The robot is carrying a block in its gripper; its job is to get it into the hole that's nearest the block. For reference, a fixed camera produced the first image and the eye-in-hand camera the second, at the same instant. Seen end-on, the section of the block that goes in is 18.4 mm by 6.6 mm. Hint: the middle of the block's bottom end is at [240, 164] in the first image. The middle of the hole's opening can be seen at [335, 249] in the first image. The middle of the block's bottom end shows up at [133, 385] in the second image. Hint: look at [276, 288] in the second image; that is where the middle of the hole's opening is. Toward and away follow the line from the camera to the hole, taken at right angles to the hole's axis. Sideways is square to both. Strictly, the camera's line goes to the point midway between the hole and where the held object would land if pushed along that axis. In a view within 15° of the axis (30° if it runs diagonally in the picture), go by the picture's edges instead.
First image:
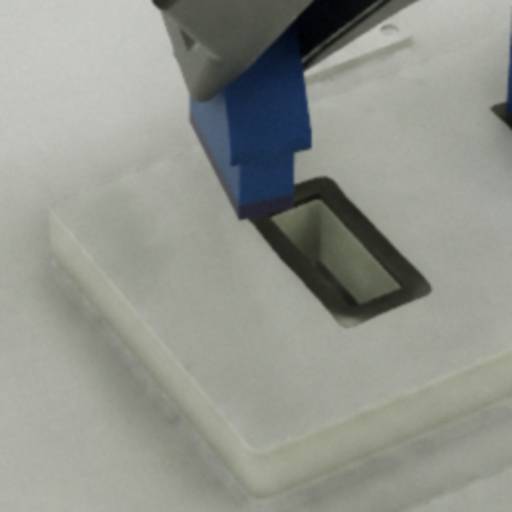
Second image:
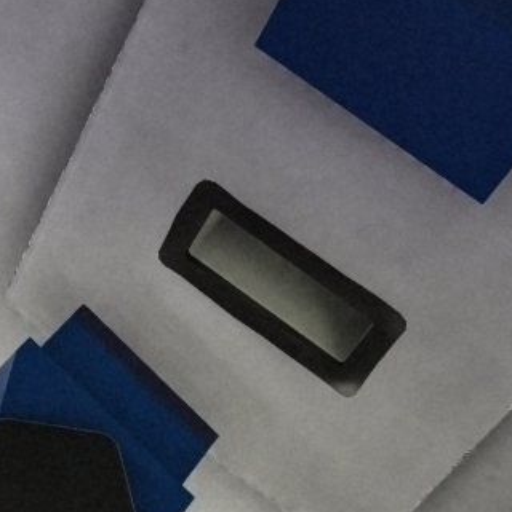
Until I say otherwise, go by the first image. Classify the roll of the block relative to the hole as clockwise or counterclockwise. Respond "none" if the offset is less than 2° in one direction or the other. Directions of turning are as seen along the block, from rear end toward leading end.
clockwise
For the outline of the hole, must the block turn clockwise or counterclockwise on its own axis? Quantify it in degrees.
12° counterclockwise
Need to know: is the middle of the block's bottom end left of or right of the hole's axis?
left
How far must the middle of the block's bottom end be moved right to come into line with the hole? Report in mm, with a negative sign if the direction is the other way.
10.8
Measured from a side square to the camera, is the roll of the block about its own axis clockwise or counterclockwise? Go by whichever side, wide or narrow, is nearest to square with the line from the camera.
counterclockwise
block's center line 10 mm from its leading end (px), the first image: [241, 97]
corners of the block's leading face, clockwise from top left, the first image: [189, 121], [242, 110], [294, 208], [239, 220]
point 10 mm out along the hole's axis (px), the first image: [335, 184]
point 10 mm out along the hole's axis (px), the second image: [233, 341]
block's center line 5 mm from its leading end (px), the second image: [109, 413]
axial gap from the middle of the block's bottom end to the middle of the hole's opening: 13.3 mm
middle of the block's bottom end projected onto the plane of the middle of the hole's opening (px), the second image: [194, 316]
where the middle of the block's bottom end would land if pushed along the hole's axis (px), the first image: [242, 250]
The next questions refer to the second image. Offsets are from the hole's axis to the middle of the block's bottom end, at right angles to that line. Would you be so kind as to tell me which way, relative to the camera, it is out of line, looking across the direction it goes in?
Away from the camera
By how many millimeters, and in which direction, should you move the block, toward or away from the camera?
9.8 mm toward the camera
